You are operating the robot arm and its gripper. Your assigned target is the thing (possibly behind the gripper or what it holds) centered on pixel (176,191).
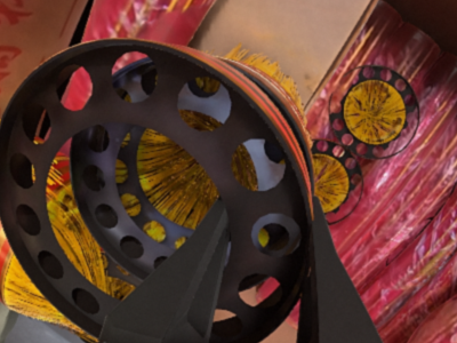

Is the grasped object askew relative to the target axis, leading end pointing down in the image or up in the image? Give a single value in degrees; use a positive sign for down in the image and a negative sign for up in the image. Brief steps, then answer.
Leading end at [146, 208]
30 mm back along its center line: [118, 236]
If it were straight, that would be at [118, 235]
The difference has a component of 1.0 px down in the image
At about 1.99 px/mm, that's 1.0 / 1.99 = 0.5 mm
Its tail end leans asin(0.5 / 30) = 1° that way, so its leading end points up in the image
Final answer: -1
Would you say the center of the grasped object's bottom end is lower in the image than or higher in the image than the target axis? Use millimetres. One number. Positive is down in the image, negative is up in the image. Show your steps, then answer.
Leading end at [146, 208], target at [176, 191]
Gap along the axis ≈ 34.8 mm
Pushed straight on, it lands at [170, 185]
Its miss has a component of 4.9 px up in the image
Scale that way ≈ 1.53 px/mm
Offset = 4.9 / 1.53 = 3.2 mm
Final answer: -3.2
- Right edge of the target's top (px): [313, 204]
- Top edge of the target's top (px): [172, 52]
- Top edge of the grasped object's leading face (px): [136, 42]
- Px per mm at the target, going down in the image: 1.5
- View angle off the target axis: 29°
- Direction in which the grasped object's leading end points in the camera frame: [0.24, -0.39, 0.89]
